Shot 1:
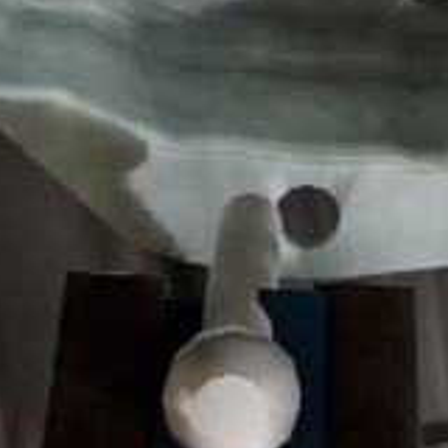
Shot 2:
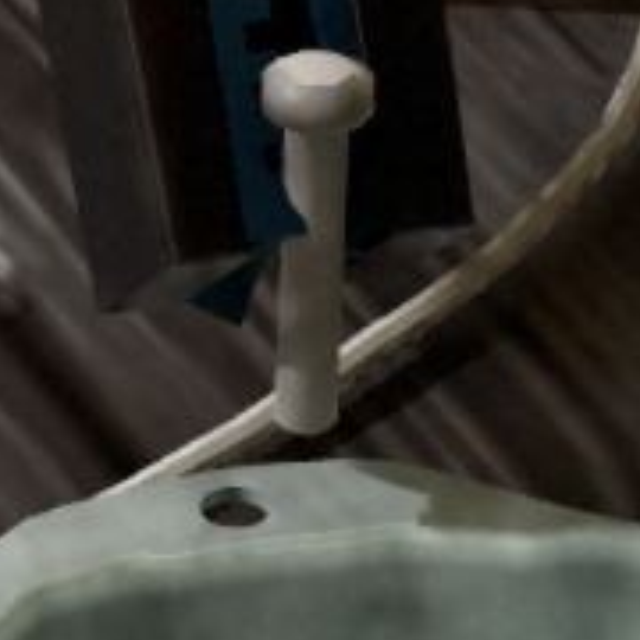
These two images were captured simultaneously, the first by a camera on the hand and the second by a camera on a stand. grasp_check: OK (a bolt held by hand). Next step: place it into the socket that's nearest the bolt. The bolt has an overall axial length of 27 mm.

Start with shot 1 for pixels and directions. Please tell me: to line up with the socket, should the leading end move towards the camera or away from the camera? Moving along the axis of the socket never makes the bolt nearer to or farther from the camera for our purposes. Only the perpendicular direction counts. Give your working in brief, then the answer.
Shot 1: leading end at (250,219), socket at (306,217)
Shot 2: leading end at (305,422), socket at (235,507)
Let g be the gap along the axis, d the offset away from shot 1's camera, and s the offset to the right in shot 1
s ≈ -3.8 mm
In shot 1 it looks 0.2 mm out along the axis: 0.37 g + 0.93 d + 0.03 s = 0.2
In shot 2 it looks 5.6 mm out along the axis: 0.81 g + 0.56 d - 0.16 s = 5.6
Solving: g = 8.2 mm, d = -2.9 mm
Answer: Away
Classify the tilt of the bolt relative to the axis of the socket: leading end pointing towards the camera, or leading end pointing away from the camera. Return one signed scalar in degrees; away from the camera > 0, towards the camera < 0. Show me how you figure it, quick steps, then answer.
If it were straight, the bolt would be seen about 22° from end-on
It's seen about 21° from end-on
Its tail end leans 22 - 21 = 1° towards the camera, so its leading end points away from the camera
Answer: 1
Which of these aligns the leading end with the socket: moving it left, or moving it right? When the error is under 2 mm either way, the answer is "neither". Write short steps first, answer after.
Leading end at (250,219), socket at (306,217)
Gap along the axis ≈ 8.2 mm
Pushed straight in, it lands at (253,175)
Its miss has a component of 55.2 px left
Scale that way ≈ 14.38 px/mm
Offset = 55.2 / 14.38 = 3.8 mm
Answer: Right
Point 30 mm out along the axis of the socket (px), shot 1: (306,419)
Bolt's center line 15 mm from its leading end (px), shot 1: (240,314)
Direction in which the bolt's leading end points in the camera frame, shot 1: [0.01, -0.16, 0.99]
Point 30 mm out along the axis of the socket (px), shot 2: (241,126)
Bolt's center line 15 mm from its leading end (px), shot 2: (312,232)
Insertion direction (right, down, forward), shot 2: [0.01, 0.81, 0.58]
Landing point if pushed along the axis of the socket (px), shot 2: (303,523)
